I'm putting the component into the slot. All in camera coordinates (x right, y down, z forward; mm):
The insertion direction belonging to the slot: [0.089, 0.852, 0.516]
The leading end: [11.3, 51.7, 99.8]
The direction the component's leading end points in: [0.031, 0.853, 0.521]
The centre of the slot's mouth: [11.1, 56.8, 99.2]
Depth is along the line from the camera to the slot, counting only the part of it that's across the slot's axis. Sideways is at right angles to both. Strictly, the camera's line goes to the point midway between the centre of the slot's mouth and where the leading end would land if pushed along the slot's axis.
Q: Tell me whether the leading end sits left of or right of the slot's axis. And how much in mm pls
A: 0 mm
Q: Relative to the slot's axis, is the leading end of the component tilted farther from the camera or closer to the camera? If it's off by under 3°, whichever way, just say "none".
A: none
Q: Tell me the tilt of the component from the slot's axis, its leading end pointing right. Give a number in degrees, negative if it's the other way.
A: -3
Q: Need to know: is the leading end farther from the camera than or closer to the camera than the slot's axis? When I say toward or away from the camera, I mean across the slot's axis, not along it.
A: Farther
